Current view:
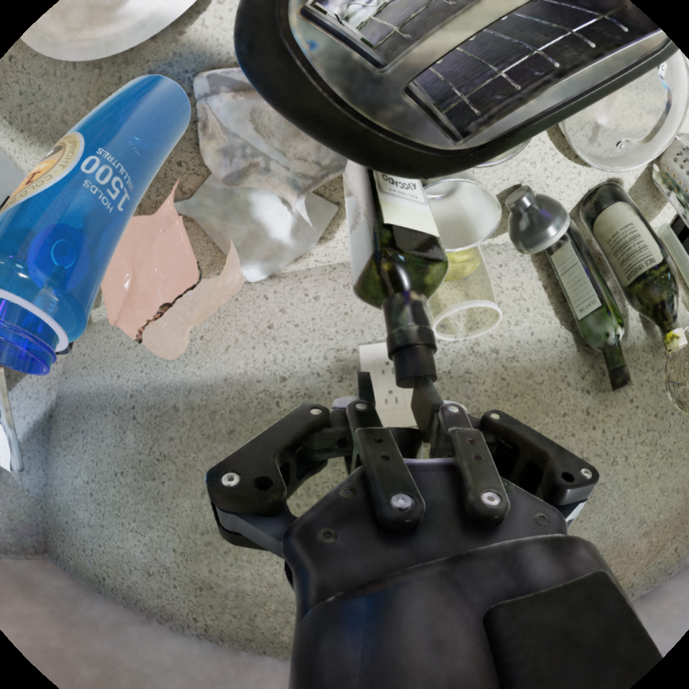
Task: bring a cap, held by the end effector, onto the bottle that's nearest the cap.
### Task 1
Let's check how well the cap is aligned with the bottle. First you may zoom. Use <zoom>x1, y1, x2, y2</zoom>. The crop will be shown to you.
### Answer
<zoom>300, 340, 460, 500</zoom>
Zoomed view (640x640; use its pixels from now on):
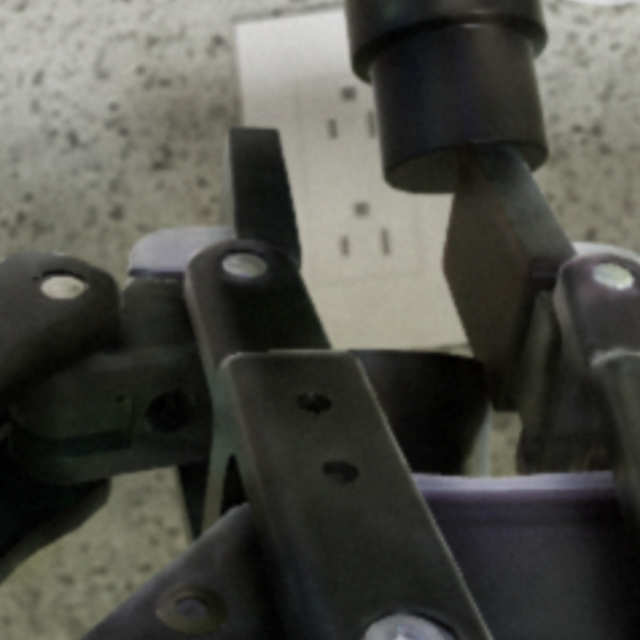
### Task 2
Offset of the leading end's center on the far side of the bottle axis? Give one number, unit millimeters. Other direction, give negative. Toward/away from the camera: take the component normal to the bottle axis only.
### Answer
-14.3
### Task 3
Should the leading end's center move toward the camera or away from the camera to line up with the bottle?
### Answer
away
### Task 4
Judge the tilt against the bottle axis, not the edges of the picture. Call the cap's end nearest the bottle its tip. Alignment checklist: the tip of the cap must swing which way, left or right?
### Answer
left
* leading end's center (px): (373, 365)
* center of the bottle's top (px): (466, 170)
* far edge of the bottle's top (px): (466, 194)
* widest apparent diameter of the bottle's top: 170 px
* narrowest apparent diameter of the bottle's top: 49 px
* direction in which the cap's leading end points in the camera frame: [0.06, -0.91, 0.40]
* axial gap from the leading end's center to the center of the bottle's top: 28.6 mm
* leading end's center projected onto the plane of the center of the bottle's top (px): (351, 155)
